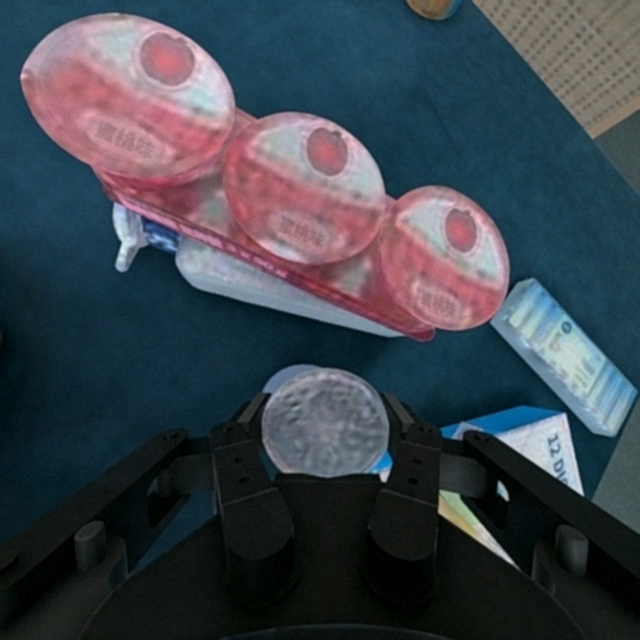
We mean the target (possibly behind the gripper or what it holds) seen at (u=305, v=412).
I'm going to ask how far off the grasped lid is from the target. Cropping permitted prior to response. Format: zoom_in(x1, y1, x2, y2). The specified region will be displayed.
zoom_in(210, 300, 460, 550)
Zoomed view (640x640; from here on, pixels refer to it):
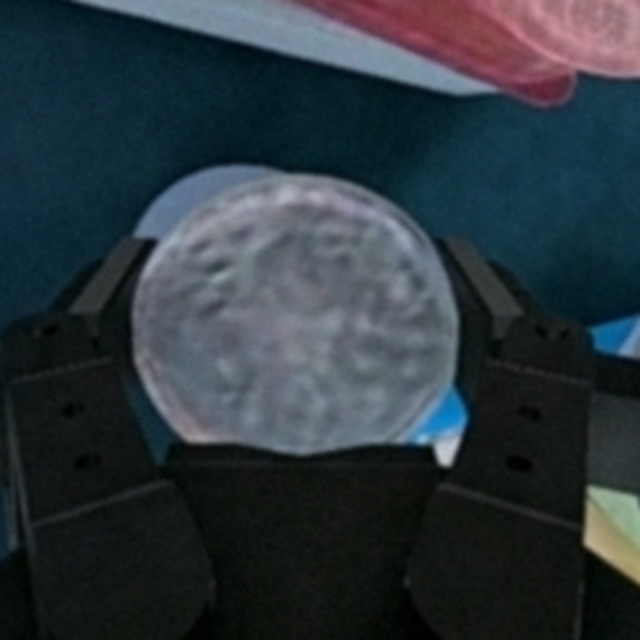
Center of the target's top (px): [245, 287]
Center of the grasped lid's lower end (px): [293, 321]
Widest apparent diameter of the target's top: 254 px
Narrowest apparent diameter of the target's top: 234 px
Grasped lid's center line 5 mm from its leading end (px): [294, 337]
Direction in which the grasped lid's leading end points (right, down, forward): [0.00, -0.21, 0.98]
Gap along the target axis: 37.4 mm
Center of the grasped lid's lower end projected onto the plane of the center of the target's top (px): [255, 284]
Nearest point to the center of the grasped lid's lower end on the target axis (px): [280, 325]
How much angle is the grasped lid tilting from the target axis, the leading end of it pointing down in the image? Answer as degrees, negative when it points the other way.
-20
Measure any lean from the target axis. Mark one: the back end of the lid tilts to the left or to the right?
left
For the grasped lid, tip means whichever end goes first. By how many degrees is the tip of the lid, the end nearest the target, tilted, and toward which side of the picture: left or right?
13° to the right
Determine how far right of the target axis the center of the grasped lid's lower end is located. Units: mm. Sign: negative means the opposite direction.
2.7
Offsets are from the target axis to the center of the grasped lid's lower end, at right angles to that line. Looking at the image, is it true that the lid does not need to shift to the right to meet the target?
Yes
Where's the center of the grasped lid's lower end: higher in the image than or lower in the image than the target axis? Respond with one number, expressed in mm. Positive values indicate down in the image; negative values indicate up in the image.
-0.7
